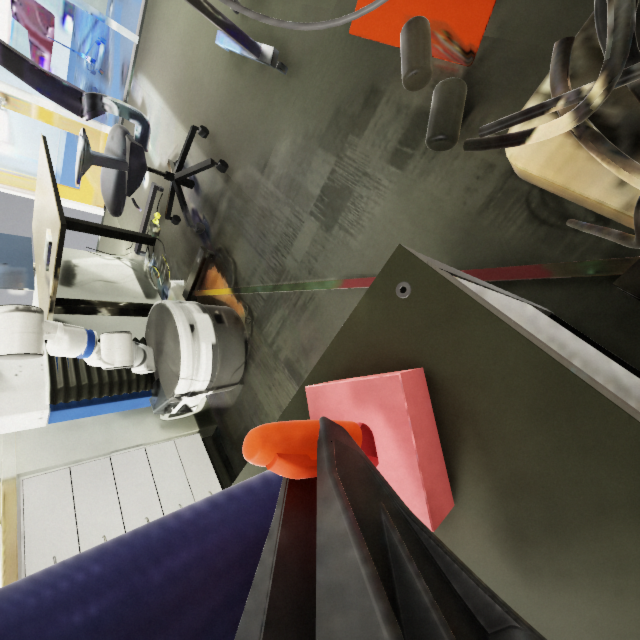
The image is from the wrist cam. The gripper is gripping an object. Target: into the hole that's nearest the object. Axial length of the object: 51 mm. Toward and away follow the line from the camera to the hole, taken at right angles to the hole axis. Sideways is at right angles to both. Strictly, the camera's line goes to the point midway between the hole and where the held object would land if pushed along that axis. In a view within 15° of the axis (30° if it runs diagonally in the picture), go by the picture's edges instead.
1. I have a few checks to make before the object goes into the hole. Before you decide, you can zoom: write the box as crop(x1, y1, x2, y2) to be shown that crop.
crop(200, 340, 450, 590)
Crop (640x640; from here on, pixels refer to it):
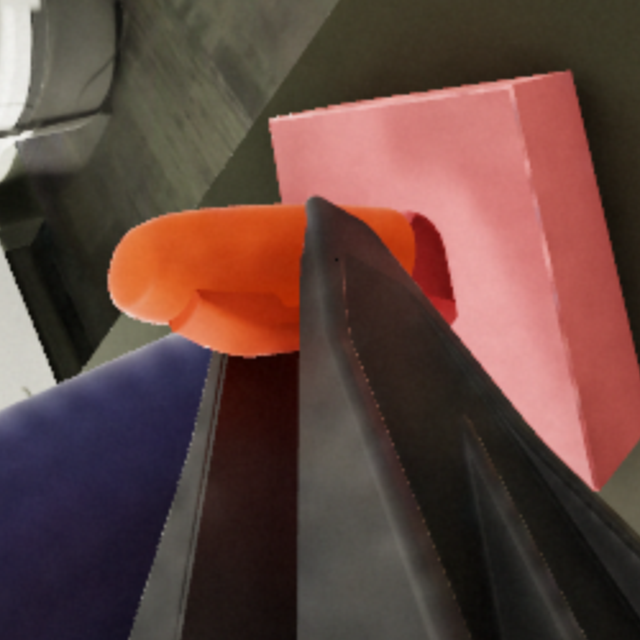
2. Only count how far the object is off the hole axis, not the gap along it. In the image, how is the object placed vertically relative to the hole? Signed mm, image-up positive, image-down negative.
+2.6 mm
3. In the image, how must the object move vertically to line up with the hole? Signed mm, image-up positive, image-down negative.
-2.6 mm
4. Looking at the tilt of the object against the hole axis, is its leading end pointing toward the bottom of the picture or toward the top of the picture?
down
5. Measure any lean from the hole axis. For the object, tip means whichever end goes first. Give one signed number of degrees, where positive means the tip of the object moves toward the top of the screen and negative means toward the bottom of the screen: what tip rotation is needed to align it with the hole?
15
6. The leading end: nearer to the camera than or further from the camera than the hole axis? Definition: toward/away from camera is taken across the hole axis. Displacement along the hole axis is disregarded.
nearer
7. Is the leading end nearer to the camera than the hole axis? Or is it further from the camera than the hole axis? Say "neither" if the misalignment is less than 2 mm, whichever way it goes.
nearer
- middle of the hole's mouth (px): [405, 272]
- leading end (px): [375, 270]
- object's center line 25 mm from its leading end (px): [271, 271]
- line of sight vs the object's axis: 41°
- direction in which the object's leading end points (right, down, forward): [0.71, 0.27, 0.65]
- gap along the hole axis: 15.4 mm
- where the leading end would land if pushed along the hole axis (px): [423, 246]
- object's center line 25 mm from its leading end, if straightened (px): [276, 317]
